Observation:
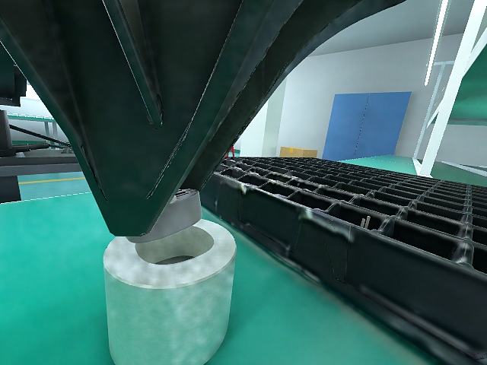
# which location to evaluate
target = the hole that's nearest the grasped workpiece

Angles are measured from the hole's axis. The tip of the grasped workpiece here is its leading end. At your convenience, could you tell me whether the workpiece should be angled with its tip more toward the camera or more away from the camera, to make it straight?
Away
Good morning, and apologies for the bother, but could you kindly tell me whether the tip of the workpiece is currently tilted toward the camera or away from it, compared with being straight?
Toward
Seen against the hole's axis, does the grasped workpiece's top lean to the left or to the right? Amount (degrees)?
14.1° left
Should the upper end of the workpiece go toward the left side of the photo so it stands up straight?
No
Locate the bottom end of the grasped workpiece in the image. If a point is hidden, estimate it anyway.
(166, 226)
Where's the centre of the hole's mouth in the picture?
(176, 241)
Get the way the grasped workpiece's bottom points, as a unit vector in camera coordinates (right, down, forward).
[0.17, 0.97, 0.19]
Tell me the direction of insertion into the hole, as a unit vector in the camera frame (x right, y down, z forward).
[-0.11, 0.97, 0.24]
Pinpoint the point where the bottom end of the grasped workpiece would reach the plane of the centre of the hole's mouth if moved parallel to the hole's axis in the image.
(166, 243)
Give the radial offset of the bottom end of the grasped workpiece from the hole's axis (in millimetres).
4
